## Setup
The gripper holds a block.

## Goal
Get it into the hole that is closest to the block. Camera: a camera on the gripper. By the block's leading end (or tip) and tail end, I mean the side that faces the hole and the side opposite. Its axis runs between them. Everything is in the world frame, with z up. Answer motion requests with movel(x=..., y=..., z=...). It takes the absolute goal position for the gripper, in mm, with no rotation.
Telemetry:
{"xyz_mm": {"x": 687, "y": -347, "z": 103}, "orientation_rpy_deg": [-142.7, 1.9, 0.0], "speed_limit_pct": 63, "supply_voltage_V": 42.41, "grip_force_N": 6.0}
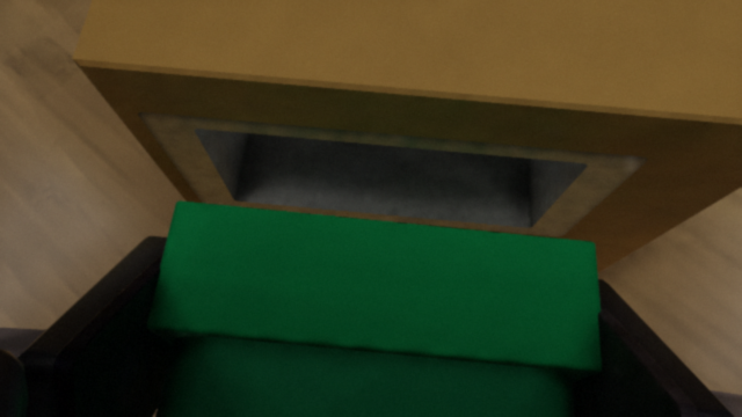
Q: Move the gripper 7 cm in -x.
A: movel(x=617, y=-347, z=103)
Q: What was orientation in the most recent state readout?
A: [-142.7, 1.9, 0.0]
